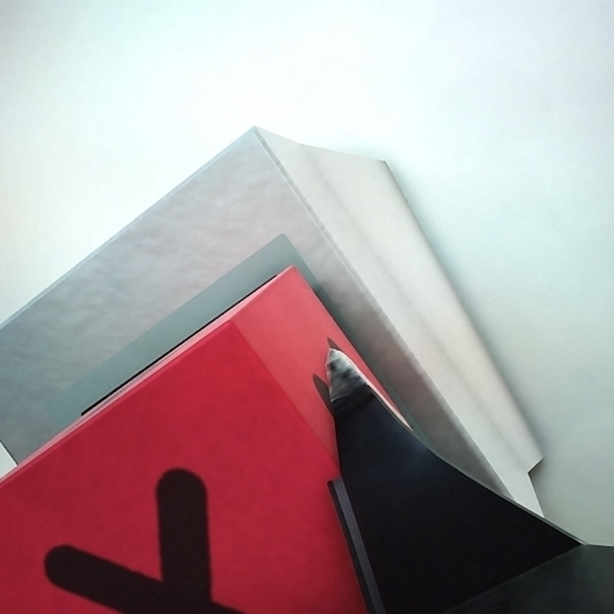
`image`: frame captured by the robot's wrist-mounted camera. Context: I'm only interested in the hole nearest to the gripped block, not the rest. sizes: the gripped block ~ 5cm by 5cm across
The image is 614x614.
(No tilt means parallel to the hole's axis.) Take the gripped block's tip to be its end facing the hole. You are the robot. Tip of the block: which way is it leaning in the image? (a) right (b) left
b
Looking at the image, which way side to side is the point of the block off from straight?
Left
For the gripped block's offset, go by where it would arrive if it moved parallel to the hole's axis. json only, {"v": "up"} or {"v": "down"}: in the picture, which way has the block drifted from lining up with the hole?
{"v": "up"}
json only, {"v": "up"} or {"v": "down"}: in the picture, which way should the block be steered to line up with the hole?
{"v": "down"}
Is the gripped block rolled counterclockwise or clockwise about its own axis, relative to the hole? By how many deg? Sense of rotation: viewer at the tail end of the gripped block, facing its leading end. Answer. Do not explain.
0°
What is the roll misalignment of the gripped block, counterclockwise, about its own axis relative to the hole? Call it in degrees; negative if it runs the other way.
0
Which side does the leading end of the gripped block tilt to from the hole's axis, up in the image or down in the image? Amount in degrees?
1° up
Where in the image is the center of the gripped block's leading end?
(265, 448)
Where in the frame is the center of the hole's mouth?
(248, 452)
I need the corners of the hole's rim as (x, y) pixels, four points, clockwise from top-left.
(79, 413), (276, 274), (431, 494), (223, 613)
